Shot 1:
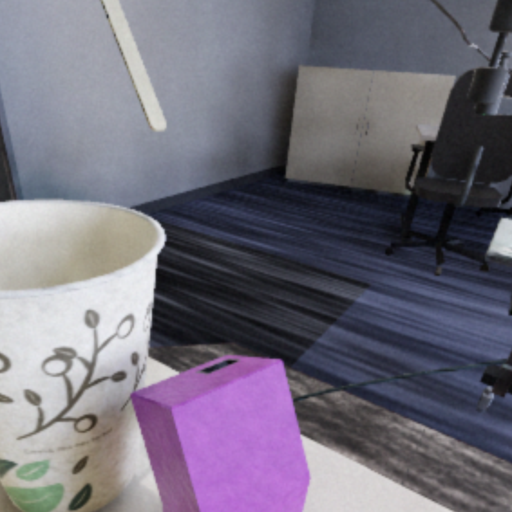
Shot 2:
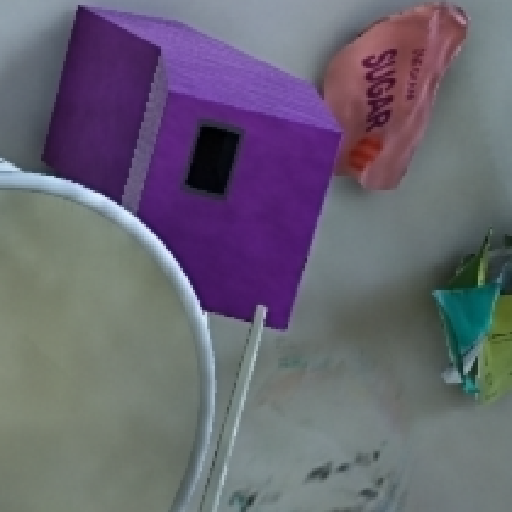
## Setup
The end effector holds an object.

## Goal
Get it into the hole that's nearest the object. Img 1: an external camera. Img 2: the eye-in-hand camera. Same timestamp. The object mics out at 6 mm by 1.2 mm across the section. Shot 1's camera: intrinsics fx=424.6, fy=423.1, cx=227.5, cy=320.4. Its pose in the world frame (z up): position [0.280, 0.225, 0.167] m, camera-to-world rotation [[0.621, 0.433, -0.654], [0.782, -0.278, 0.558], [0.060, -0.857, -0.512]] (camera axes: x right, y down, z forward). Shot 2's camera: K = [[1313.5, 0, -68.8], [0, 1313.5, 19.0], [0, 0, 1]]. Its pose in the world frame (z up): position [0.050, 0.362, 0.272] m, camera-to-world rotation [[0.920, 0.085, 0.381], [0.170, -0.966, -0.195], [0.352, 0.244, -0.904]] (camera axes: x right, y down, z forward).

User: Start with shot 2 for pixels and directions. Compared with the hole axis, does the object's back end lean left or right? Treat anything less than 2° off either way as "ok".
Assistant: Left

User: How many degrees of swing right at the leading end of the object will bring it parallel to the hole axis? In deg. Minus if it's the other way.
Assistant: -10

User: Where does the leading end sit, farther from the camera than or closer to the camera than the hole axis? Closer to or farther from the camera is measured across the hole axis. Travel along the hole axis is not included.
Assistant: Closer

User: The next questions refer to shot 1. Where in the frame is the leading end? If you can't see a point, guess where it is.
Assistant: (159, 130)

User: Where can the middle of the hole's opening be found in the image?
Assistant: (218, 366)

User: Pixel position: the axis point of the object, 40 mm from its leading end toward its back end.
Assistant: (115, 15)

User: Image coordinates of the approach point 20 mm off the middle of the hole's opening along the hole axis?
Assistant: (203, 309)

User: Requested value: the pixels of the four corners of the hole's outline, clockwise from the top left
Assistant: (198, 371), (227, 359), (238, 361), (209, 372)

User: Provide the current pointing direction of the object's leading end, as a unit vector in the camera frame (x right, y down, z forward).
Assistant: [0.36, 0.93, -0.03]

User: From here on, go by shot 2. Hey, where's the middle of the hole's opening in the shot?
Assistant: (212, 159)

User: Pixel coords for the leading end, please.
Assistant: (258, 323)

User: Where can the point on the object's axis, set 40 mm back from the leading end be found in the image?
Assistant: (218, 472)

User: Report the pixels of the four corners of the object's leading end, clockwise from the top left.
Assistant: (258, 300), (267, 302), (258, 346), (248, 343)

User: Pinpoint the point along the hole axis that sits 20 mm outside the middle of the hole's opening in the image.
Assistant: (221, 192)

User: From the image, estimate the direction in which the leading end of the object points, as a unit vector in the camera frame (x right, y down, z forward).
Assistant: [0.33, -0.14, 0.93]

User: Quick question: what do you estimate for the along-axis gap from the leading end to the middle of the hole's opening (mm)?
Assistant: 79 mm

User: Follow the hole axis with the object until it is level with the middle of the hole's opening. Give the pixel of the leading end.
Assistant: (212, 151)

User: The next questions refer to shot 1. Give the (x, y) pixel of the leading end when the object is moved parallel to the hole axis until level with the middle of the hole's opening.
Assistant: (221, 364)

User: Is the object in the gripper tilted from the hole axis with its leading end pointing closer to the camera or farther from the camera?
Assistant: Closer

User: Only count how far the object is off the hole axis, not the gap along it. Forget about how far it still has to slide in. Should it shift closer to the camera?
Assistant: Yes

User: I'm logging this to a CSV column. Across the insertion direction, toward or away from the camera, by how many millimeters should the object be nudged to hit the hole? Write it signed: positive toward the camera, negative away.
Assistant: 1

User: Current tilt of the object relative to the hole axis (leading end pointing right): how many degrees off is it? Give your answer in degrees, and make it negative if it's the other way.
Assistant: 6

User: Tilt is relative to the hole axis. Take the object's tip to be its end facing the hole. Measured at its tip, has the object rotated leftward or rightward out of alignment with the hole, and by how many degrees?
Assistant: Rightward, 6°
